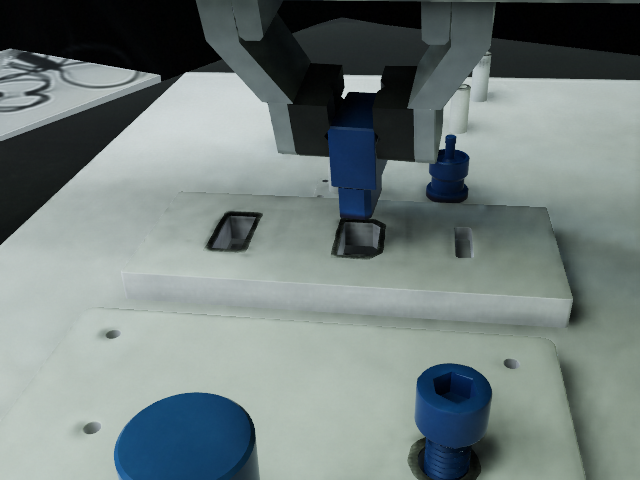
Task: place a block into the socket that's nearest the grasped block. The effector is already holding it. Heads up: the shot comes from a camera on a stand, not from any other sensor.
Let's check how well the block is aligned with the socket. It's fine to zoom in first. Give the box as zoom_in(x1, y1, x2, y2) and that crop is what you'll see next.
zoom_in(220, 40, 520, 340)
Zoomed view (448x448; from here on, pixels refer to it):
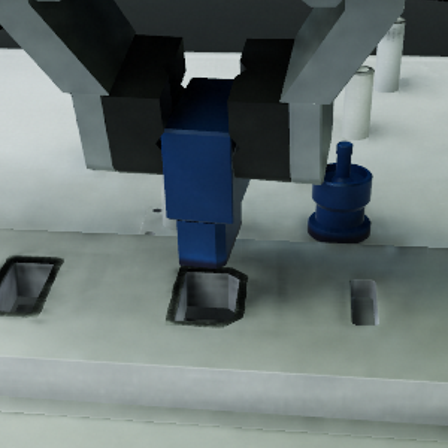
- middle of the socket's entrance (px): (208, 294)
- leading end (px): (212, 241)
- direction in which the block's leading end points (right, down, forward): [0.07, 0.81, 0.59]
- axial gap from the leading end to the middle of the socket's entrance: 14.1 mm
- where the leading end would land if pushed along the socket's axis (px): (211, 309)
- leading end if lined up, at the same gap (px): (209, 228)
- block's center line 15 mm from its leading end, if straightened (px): (212, 163)
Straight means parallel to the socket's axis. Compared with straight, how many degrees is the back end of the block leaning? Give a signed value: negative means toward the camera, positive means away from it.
-6°
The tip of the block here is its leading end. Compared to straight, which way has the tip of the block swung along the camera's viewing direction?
Away from the camera
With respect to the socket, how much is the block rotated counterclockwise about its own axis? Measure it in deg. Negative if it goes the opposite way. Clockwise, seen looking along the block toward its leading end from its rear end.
-7
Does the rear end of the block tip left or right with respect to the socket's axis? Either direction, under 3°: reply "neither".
neither
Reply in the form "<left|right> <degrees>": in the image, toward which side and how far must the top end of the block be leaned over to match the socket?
right 2
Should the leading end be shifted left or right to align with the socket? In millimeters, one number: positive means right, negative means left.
-0.5
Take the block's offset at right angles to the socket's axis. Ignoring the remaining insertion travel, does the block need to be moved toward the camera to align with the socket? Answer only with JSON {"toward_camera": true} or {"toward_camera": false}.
{"toward_camera": false}
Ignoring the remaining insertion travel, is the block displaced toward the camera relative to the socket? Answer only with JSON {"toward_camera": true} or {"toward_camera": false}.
{"toward_camera": true}
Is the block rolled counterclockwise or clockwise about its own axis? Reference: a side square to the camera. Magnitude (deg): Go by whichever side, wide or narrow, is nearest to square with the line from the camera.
14° clockwise
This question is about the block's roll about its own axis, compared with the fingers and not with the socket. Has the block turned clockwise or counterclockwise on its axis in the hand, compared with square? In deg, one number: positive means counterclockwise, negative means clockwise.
-1
